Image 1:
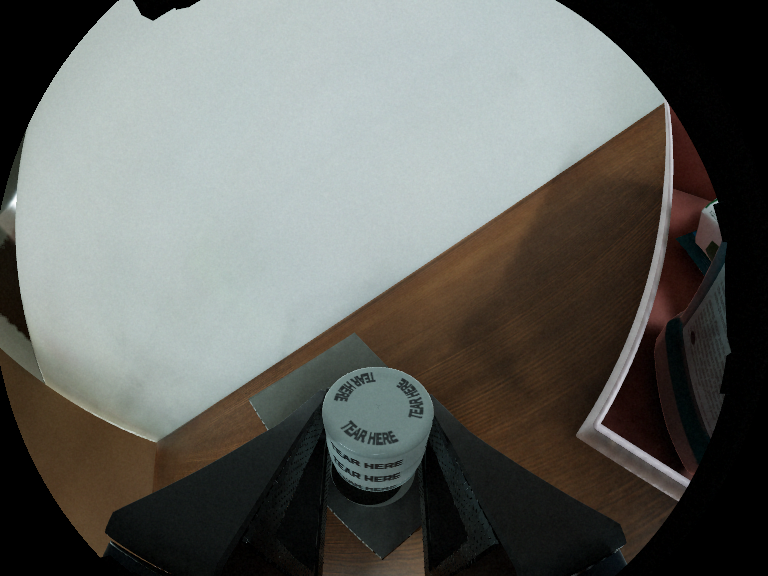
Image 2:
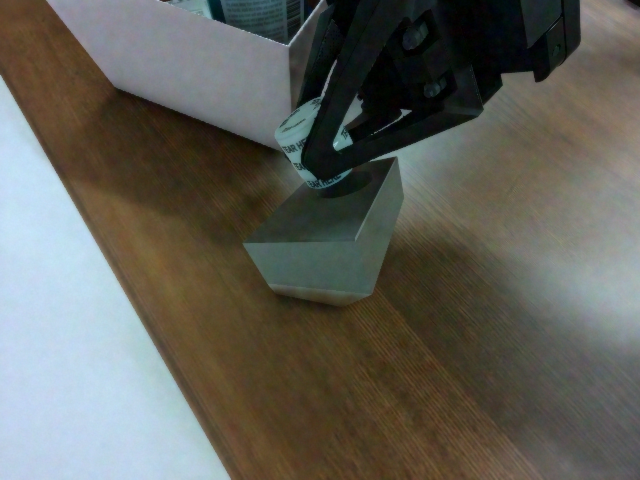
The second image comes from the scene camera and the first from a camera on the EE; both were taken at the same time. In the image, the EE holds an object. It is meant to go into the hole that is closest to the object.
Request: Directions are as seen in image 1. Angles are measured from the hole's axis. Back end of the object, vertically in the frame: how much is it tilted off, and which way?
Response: 15°, up
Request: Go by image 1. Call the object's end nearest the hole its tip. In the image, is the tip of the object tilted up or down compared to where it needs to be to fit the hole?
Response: down
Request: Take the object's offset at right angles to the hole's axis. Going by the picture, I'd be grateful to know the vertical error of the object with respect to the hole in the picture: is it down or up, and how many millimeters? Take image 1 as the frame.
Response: Up, 4.4 mm
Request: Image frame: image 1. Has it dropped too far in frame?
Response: No
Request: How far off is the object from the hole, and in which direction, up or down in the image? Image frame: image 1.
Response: 4.4 mm up
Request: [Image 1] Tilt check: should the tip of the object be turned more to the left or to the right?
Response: left
